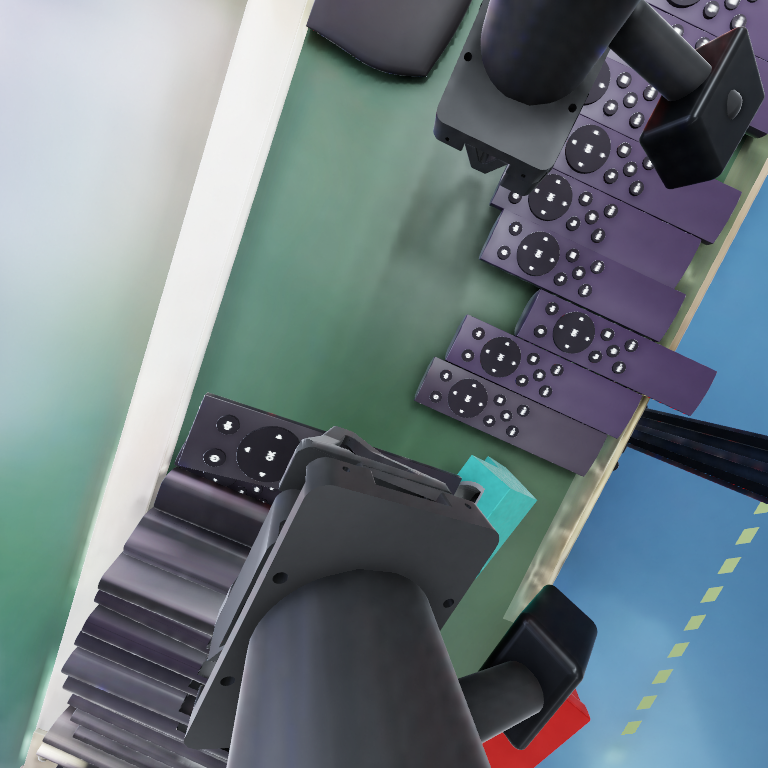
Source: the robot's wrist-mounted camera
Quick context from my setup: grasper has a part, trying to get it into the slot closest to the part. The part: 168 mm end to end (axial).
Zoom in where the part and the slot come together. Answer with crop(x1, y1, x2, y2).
crop(200, 360, 490, 650)
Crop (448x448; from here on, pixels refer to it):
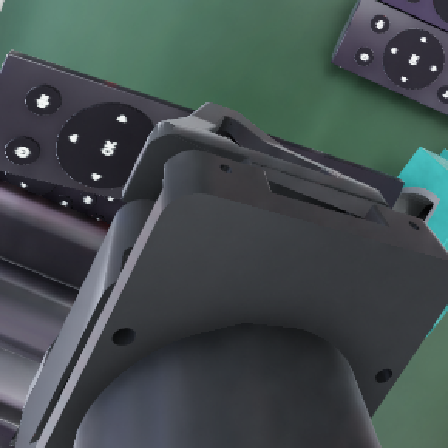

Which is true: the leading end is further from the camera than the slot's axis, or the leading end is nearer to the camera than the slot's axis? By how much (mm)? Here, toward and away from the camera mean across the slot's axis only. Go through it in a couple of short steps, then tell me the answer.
Leading end at [376, 212], slot at [393, 230]
Gap along the axis ≈ 9.3 mm
Pushed straight in, it lands at [388, 215]
Its miss has a component of 7.9 px further from the camera
Scale that way ≈ 1.8 px/mm
Offset = 7.9 / 1.8 = 4.4 mm
=> Further, 4.4 mm

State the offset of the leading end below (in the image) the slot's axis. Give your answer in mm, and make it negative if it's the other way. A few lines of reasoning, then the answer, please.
Leading end at [376, 212], slot at [393, 230]
Gap along the axis ≈ 9.3 mm
Pushed straight in, it lands at [388, 215]
Its miss has a component of 12.5 px toward the top of the picture
Scale that way ≈ 2.2 px/mm
Offset = 12.5 / 2.2 = 5.7 mm
=> -5.7

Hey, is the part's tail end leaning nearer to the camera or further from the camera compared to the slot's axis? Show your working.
If it were straight, the part would be seen about 36° from end-on
It's seen about 52° from end-on
Its tail end leans 52 - 36 = 16° further from the camera, so its leading end points nearer to the camera
=> Further
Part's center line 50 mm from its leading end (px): [286, 186]
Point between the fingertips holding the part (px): [198, 155]
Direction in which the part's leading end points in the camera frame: [0.86, 0.37, 0.35]
